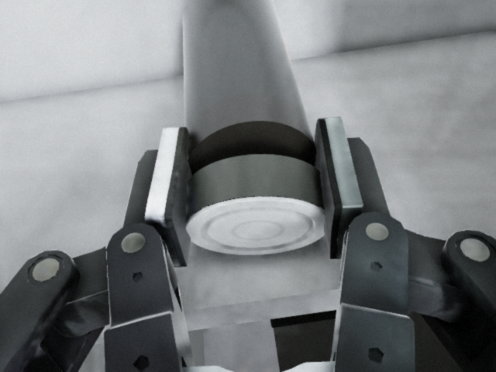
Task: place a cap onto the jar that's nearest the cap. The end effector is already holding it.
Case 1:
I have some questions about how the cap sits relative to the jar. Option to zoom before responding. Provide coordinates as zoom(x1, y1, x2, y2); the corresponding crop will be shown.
zoom(130, 60, 380, 310)
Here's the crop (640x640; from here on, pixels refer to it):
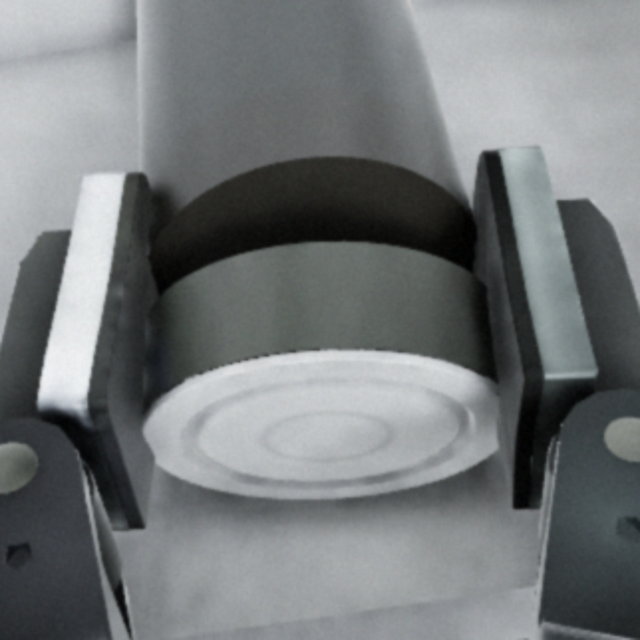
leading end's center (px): (321, 335)
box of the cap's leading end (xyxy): [145, 241, 498, 405]
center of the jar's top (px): (313, 285)
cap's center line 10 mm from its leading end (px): (326, 415)
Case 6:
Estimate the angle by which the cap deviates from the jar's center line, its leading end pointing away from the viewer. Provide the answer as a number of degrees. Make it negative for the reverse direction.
-11
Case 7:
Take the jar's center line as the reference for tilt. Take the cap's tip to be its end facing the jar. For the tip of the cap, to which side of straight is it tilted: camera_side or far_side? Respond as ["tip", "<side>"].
["tip", "camera_side"]
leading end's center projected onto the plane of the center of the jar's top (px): (314, 288)
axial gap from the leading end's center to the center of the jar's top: 7 mm
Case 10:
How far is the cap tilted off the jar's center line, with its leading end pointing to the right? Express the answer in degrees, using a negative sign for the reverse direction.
5
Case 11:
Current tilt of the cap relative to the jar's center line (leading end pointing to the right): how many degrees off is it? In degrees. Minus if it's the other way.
5
